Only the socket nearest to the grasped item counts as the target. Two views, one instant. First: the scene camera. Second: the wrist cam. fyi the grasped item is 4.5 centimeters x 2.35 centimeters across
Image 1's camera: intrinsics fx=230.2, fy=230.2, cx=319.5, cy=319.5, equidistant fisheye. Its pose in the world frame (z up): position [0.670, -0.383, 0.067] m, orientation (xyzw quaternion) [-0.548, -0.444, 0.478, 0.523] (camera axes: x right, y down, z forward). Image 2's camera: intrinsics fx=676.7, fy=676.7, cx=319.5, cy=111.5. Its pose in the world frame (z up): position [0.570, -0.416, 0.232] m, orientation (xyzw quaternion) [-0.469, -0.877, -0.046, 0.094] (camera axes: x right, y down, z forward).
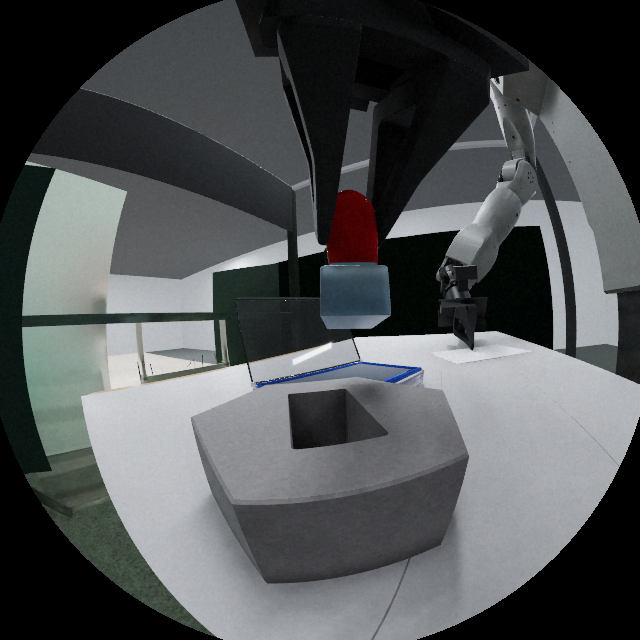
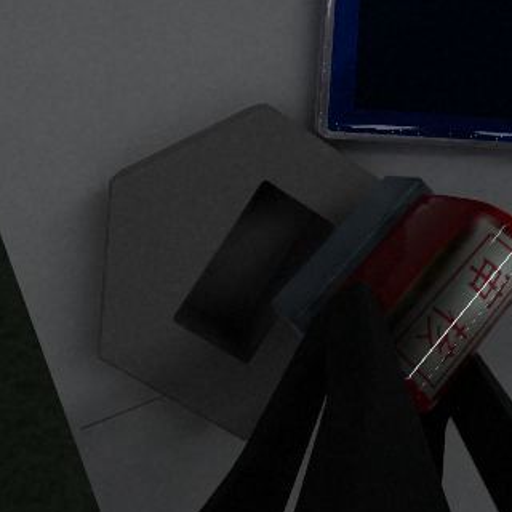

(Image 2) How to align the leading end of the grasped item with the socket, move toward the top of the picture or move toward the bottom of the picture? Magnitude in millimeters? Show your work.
Leading end at (360, 268), socket at (255, 271)
Gap along the axis ≈ 29.2 mm
Pushed straight in, it lands at (334, 246)
Its miss has a component of 21.5 px toward the top of the picture
Scale that way ≈ 3.4 px/mm
Offset = 21.5 / 3.4 = 6.3 mm
Answer: down, 6.3 mm
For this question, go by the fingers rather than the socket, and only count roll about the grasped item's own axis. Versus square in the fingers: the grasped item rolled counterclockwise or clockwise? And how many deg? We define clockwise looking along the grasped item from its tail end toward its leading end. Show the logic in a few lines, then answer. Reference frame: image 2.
Across its leading end, its midline runs from (300, 336) to (416, 204)
Square in the fingers, that would run from (315, 348) to (402, 192)
So it's rolled about 13° clockwise
Answer: clockwise, 13°
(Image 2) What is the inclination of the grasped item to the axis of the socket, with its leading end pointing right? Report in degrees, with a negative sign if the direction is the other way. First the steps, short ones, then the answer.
Leading end at (360, 268)
50 mm back along its center line: (464, 309)
If it were straight, that would be at (433, 327)
The difference has a component of 32.5 px right
At about 5.09 px/mm, that's 32.5 / 5.09 = 6.4 mm
Its tail end leans asin(6.4 / 50) = 7° that way, so its leading end points left
Answer: -7
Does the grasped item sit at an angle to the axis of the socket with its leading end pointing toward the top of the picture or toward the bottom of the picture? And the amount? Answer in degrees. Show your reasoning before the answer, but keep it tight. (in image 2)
Leading end at (360, 268)
50 mm back along its center line: (464, 309)
If it were straight, that would be at (433, 327)
The difference has a component of 16.0 px toward the top of the picture
At about 5.42 px/mm, that's 16.0 / 5.42 = 3.0 mm
Its tail end leans asin(3.0 / 50) = 3° that way, so its leading end points toward the bottom of the picture
Answer: down, 3°
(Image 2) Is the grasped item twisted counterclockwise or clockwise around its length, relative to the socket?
clockwise
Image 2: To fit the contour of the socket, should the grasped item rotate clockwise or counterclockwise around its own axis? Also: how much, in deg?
counterclockwise, 13°
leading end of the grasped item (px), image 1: (352, 323)
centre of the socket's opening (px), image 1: (326, 410)
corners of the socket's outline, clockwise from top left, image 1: (287, 393), (345, 388), (390, 434), (291, 449)
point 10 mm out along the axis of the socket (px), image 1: (324, 383)
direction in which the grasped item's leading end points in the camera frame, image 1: [0.00, 0.99, -0.13]
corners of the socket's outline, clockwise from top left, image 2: (264, 178), (336, 225), (247, 365), (171, 320)
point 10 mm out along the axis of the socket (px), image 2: (260, 279)
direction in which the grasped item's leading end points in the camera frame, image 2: [-0.33, 0.07, 0.94]
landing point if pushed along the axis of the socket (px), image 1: (355, 390)
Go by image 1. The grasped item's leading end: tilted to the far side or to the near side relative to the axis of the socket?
near side
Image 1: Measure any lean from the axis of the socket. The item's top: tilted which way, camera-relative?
Away from the camera.
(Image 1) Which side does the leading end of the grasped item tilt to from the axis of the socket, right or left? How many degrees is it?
left, 3°
